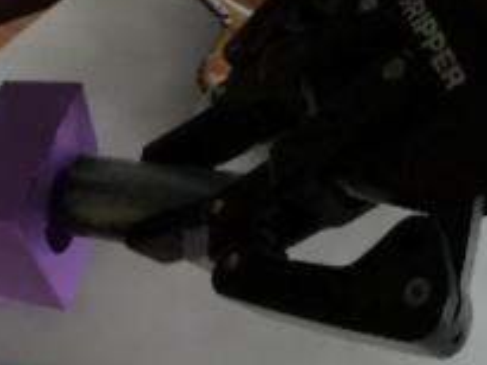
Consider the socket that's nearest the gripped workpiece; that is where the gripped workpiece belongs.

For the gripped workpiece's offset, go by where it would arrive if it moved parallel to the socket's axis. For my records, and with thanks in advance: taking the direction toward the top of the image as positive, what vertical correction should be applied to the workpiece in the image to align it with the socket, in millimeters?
-7.1 mm

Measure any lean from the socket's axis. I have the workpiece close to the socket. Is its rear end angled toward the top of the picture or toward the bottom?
Bottom

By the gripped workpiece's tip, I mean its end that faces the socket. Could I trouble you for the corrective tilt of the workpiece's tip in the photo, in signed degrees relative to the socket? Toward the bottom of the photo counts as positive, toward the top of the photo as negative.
+3°

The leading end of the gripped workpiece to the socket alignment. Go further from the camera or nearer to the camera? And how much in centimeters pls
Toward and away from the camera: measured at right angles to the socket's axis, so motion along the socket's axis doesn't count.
Hard to tell from this view: probably between 0.50 cm nearer and 0.60 cm further. A closer look or another angle would help.

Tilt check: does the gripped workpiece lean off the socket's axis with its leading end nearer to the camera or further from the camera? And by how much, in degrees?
Nearer, 8°

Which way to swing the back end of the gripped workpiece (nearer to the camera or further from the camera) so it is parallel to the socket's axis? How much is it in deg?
Nearer, 8°

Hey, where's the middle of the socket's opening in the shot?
(64, 210)

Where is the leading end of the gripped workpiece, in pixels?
(74, 193)

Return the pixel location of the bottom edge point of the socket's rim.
(58, 254)

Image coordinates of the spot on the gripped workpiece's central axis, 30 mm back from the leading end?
(151, 205)

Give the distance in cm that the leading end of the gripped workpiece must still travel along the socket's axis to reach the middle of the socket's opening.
0.27 cm

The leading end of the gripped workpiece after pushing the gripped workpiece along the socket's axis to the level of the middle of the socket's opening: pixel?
(67, 192)

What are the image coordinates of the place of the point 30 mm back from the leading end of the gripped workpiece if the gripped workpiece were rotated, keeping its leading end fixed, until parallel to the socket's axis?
(150, 201)

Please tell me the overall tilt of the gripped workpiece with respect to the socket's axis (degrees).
8°
